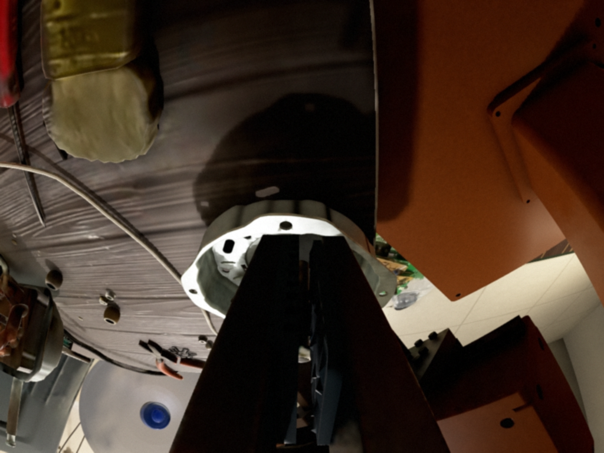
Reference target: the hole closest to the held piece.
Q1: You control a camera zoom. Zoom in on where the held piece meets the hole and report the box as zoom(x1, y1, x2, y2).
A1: zoom(220, 160, 420, 360)
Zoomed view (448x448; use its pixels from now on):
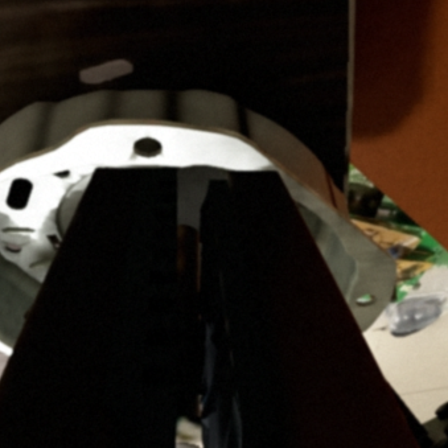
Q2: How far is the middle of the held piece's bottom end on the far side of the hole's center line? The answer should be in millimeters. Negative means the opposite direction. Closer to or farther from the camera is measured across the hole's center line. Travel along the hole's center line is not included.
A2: -2
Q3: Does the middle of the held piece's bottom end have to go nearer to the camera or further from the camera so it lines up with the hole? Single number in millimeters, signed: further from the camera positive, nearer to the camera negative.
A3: 2
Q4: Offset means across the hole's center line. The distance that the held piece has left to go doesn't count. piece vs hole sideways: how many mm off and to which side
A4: 5 mm, right
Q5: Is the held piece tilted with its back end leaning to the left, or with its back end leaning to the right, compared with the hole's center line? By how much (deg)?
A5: left, 1°
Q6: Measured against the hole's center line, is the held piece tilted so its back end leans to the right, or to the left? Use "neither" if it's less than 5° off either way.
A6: neither
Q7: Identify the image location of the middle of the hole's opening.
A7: (147, 147)
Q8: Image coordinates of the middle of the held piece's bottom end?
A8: (183, 230)
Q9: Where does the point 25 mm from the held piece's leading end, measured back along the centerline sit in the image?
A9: (182, 405)
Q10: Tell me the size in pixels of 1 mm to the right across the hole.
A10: 6.5
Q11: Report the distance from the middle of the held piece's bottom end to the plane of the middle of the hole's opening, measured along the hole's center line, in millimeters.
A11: 17 mm
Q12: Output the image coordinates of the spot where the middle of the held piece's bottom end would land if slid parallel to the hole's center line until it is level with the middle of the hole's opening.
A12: (182, 139)
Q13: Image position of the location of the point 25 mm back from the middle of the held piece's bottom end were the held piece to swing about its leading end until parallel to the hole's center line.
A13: (184, 405)
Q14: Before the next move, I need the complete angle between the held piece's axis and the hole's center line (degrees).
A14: 1°
